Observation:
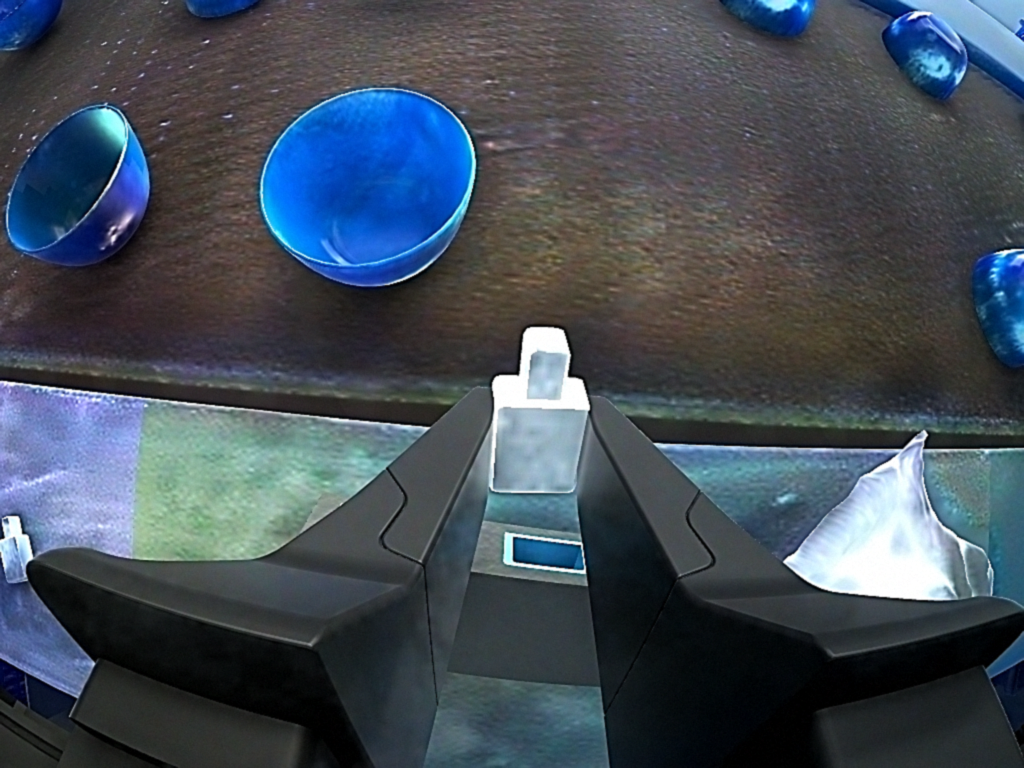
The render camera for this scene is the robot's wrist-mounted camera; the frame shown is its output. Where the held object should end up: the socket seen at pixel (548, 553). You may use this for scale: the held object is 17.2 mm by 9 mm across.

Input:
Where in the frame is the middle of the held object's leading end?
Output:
(530, 478)
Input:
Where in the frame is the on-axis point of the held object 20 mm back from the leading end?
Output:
(540, 397)
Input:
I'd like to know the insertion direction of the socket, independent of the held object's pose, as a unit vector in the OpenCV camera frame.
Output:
[-0.17, 0.91, 0.38]
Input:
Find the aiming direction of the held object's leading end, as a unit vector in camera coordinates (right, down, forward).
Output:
[-0.07, 0.84, 0.54]
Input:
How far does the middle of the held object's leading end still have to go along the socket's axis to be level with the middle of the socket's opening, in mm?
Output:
29.3 mm
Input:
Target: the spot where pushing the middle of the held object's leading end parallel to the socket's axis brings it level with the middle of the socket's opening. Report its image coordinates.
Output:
(507, 580)
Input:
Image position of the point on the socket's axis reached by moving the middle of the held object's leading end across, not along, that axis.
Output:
(574, 456)
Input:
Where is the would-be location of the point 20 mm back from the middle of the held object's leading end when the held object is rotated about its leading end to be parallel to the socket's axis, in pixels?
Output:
(550, 389)
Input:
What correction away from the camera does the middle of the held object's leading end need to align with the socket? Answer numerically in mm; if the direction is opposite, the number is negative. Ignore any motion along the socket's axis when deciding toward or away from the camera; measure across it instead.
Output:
+13.3
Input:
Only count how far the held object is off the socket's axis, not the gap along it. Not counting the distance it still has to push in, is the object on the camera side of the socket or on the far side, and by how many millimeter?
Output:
On the camera side, 13.3 mm.
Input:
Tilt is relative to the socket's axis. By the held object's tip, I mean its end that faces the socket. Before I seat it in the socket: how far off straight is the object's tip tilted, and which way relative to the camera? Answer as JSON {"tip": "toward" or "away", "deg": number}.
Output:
{"tip": "away", "deg": 11}
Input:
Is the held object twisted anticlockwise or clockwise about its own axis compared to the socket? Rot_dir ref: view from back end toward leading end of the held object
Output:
Anticlockwise
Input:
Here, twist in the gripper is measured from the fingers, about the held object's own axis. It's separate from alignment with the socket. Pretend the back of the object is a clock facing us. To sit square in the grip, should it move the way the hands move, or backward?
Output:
It should move the way the hands move, 5°.
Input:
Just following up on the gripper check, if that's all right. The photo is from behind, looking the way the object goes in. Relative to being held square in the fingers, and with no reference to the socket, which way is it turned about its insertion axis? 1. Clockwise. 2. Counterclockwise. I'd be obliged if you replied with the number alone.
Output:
2
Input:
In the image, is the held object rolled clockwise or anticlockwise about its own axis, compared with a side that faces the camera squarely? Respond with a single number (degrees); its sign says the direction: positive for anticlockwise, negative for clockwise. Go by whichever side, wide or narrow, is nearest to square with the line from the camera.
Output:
+9
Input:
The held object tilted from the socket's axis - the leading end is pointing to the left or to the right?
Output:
Right
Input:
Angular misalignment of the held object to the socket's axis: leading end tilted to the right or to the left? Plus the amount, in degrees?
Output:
3° right
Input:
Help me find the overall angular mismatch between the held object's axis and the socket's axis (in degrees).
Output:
12
